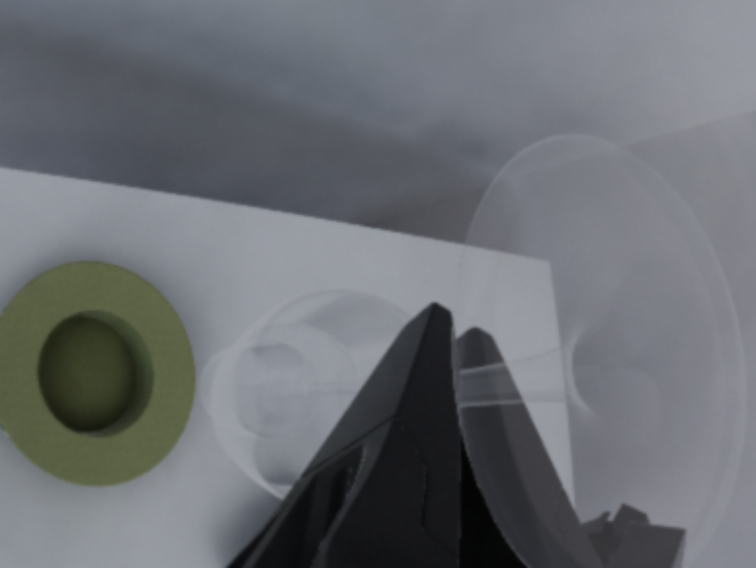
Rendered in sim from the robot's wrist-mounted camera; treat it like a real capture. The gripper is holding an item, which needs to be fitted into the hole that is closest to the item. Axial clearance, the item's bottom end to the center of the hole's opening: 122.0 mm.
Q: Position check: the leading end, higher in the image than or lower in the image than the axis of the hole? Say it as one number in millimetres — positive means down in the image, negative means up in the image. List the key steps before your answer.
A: Leading end at (290, 405), hole at (97, 373)
Gap along the axis ≈ 122.0 mm
Pushed straight in, it lands at (153, 398)
Its miss has a component of 22.6 px down in the image
Scale that way ≈ 2.0 px/mm
Offset = 22.6 / 2.0 = 11.3 mm
Answer: 11.3
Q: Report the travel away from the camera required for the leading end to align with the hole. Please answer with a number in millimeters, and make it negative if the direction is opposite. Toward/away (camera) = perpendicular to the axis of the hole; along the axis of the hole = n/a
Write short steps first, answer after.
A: Leading end at (290, 405), hole at (97, 373)
Gap along the axis ≈ 122.0 mm
Pushed straight in, it lands at (153, 398)
Its miss has a component of 56.4 px away from the camera
Scale that way ≈ 1.82 px/mm
Offset = 56.4 / 1.82 = 31.0 mm
Answer: -31.0
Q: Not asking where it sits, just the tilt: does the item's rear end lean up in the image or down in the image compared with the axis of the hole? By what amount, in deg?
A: 3° up
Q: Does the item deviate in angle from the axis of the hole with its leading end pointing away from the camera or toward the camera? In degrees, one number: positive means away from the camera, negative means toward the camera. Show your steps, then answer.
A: Leading end at (290, 405)
50 mm back along its center line: (352, 399)
If it were straight, that would be at (405, 406)
The difference has a component of 45.3 px toward the camera
At about 2.84 px/mm, that's 45.3 / 2.84 = 16.0 mm
Its rear end leans asin(16.0 / 50) = 19° that way, so its leading end points away from the camera
Answer: 19
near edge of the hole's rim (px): (37, 370)
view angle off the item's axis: 17°
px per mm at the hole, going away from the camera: 1.9
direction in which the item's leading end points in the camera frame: [-0.51, 0.25, 0.82]
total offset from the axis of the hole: 32.9 mm
